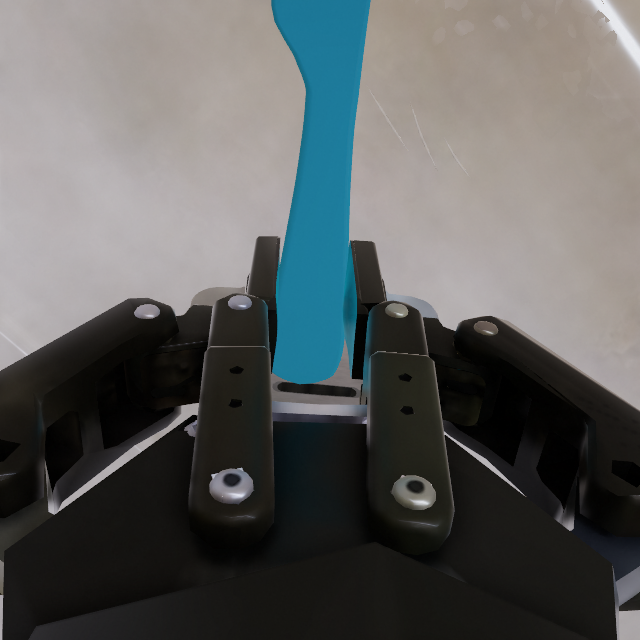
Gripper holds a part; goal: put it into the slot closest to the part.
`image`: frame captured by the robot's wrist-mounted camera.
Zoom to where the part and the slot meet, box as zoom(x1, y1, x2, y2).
zoom(150, 130, 490, 470)
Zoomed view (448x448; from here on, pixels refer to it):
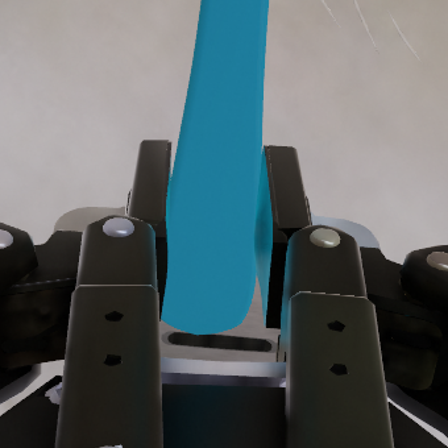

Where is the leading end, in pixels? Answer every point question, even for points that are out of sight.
[198, 329]

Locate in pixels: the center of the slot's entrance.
[220, 341]

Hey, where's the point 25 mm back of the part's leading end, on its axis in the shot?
[207, 242]

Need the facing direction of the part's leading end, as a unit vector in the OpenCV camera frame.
[-0.10, 0.83, 0.55]

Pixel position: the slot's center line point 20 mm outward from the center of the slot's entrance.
[227, 267]

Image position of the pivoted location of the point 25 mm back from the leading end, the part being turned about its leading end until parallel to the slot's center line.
[207, 231]

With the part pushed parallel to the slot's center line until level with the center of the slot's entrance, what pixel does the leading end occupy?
[196, 354]

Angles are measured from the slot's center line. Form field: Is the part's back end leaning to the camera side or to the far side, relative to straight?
The back end leans 14° to the camera side.

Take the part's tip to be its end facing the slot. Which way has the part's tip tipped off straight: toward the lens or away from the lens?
Away from the lens, by 14°.

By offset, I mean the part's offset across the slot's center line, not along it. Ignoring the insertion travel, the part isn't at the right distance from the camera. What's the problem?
It's too close to the camera.

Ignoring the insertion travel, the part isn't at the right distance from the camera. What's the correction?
Move it farther from the camera.

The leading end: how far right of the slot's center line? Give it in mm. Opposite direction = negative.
-5.6

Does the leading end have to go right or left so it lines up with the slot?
right
